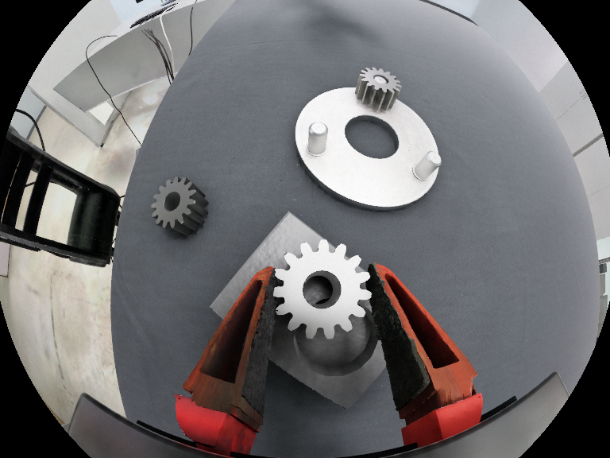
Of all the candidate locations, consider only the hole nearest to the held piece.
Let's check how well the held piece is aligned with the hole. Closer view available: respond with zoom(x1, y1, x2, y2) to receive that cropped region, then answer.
zoom(200, 100, 500, 400)
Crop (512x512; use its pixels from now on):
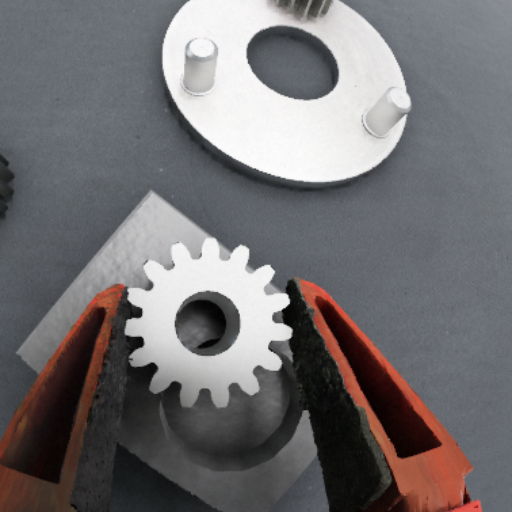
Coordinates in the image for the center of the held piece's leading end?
(201, 324)
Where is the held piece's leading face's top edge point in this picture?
(200, 255)
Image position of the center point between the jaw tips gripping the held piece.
(204, 305)
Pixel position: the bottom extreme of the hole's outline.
(232, 472)
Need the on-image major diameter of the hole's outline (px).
146
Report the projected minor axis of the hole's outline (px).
133
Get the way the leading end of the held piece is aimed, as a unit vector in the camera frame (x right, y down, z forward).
[0.00, 0.28, 0.96]
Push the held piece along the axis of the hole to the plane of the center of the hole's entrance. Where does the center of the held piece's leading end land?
(201, 323)
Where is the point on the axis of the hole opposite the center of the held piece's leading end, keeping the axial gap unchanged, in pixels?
(234, 408)
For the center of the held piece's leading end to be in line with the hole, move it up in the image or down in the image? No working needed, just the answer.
Down
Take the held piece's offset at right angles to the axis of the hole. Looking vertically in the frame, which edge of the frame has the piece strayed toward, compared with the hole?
The top edge
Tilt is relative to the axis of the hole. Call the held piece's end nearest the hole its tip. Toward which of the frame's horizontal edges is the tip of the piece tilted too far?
Toward the bottom edge
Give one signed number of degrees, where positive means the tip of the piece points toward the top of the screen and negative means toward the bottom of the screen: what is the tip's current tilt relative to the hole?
-2
